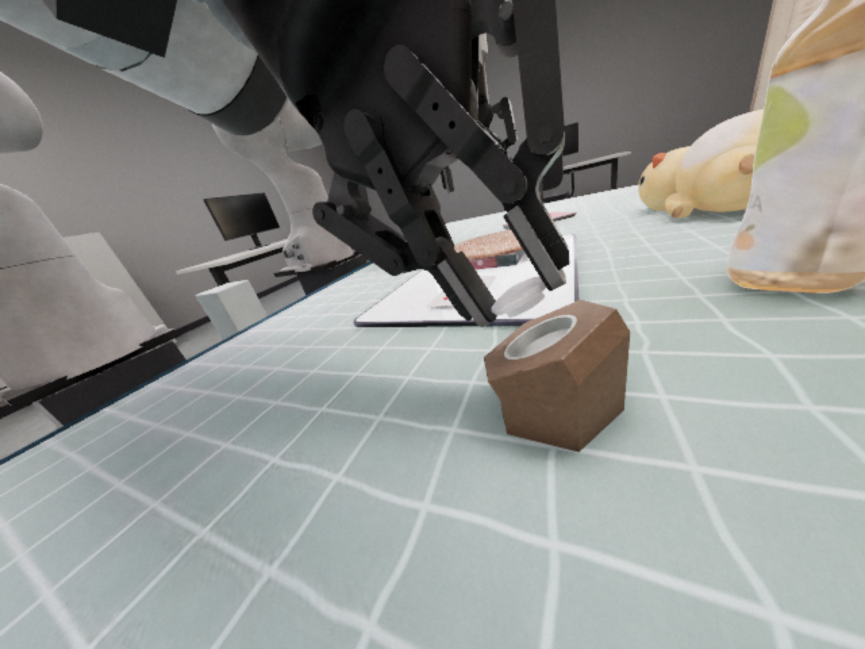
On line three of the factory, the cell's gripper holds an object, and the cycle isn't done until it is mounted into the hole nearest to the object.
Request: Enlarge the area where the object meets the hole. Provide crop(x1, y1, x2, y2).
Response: crop(460, 240, 600, 380)
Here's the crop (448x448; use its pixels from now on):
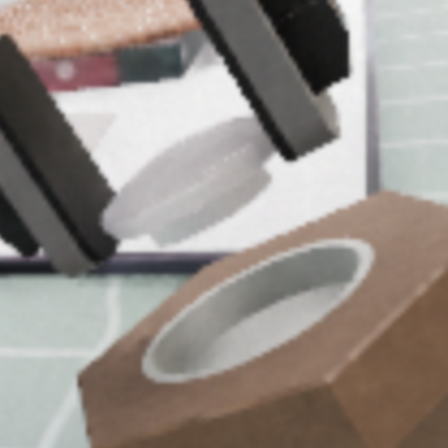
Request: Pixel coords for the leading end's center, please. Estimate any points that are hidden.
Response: [212, 211]
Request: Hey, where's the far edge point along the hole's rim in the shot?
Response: [233, 280]
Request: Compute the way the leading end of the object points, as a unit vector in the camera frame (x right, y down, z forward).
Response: [0.56, 0.83, 0.08]
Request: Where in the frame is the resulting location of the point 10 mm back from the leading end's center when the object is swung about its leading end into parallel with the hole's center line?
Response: [177, 155]
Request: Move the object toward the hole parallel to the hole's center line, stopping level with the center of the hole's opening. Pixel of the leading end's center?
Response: [267, 298]
